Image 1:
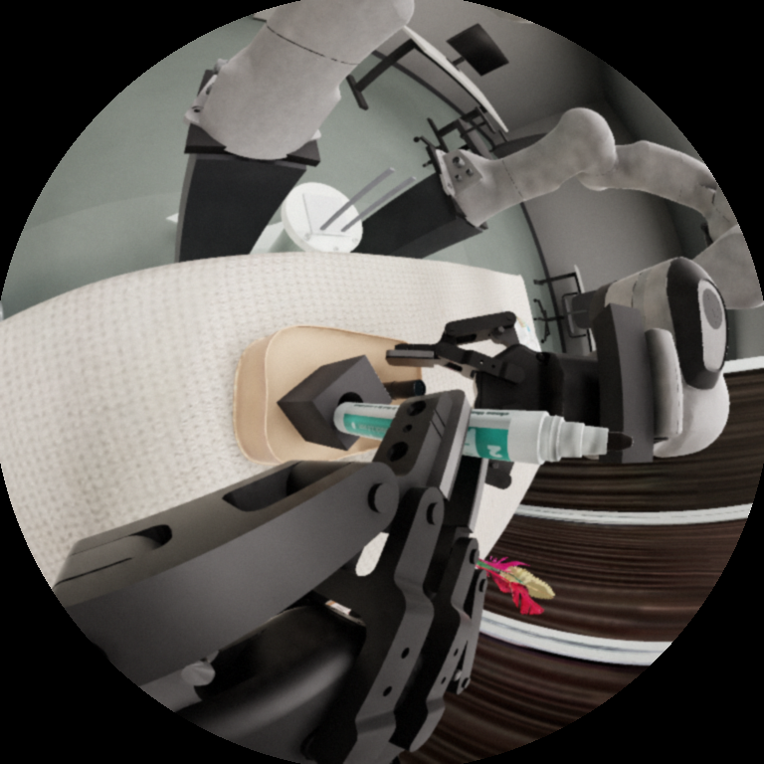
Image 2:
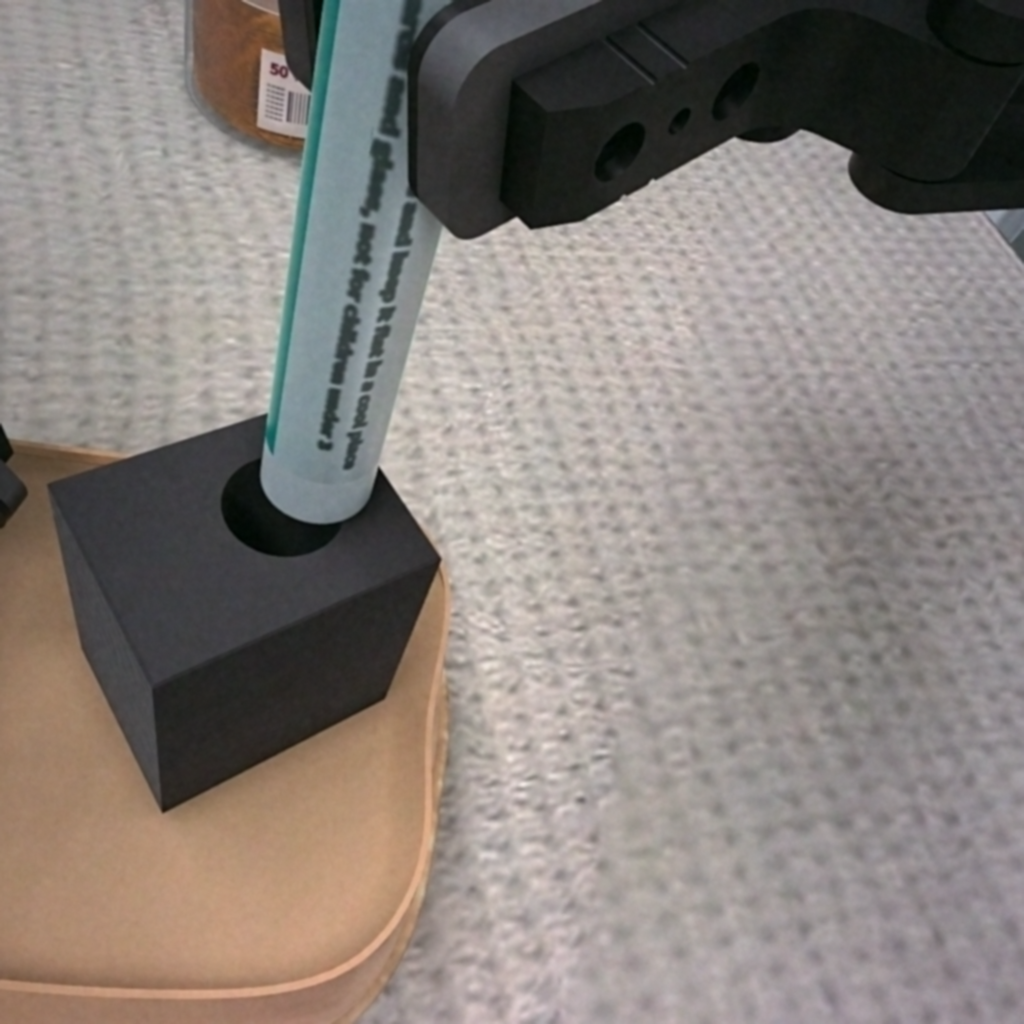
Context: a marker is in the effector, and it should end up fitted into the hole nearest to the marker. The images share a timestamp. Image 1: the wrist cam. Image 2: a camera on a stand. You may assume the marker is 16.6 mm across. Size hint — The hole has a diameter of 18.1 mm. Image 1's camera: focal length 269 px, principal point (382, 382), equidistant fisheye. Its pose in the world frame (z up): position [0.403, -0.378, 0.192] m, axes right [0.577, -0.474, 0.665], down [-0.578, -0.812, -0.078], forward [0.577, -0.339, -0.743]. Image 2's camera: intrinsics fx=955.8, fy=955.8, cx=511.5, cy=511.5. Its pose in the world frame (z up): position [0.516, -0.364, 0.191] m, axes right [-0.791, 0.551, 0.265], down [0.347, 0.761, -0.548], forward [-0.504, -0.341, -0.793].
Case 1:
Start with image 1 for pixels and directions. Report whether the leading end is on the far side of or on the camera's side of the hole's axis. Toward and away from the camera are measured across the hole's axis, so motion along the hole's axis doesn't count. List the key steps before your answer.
Image 1: leading end at (346, 417), hole at (351, 408)
Image 2: leading end at (316, 480), hole at (284, 504)
Let g be the gap along the axis, d the offset away from image 1's camera, and s the offset downward in image 1
s ≈ 5.1 mm
In image 1 it looks -2.7 mm out along the axis: 0.58 g + 0.82 d - 0.02 s = -2.7
In image 2 it looks 4.2 mm across the axis (right is positive): -0.99 d + 0.12 s = 4.2
Solving: g = 0.6 mm, d = -3.6 mm
So: Camera's side

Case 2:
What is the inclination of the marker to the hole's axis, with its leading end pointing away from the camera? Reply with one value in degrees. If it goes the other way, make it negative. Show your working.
Leading end at (346, 417)
50 mm back along its center line: (415, 426)
If it were straight, that would be at (416, 420)
The difference has a component of 0.8 px towards the camera
At about 1.63 px/mm, that's 0.8 / 1.63 = 0.5 mm
Its rear end leans asin(0.5 / 50) = 1° that way, so its leading end points away from the camera
So: +1

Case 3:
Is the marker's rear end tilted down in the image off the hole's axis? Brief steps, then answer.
Leading end at (346, 417)
50 mm back along its center line: (415, 426)
If it were straight, that would be at (416, 420)
The difference has a component of 6.3 px down in the image
At about 2.48 px/mm, that's 6.3 / 2.48 = 2.5 mm
Its rear end leans asin(2.5 / 50) = 3° that way, so its leading end points up in the image
So: Yes

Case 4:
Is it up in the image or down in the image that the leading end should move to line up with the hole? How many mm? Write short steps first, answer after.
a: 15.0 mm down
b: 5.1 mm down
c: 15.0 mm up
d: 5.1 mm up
Leading end at (346, 417), hole at (351, 408)
Gap along the axis ≈ 0.8 mm
Pushed straight in, it lands at (345, 417)
Its miss has a component of 9.3 px down in the image
Scale that way ≈ 1.82 px/mm
Offset = 9.3 / 1.82 = 5.1 mm
So: d
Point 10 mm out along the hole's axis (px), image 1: (362, 408)
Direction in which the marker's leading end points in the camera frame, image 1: [-0.66, 0.03, 0.75]
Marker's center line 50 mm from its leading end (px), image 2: (372, 207)
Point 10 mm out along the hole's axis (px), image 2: (289, 465)
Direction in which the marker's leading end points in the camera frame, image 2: [-0.28, 0.59, 0.76]
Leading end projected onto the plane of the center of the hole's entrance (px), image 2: (316, 483)

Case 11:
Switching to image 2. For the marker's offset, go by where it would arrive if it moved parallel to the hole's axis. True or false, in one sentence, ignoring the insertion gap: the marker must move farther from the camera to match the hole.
False, it must not move farther from the camera.
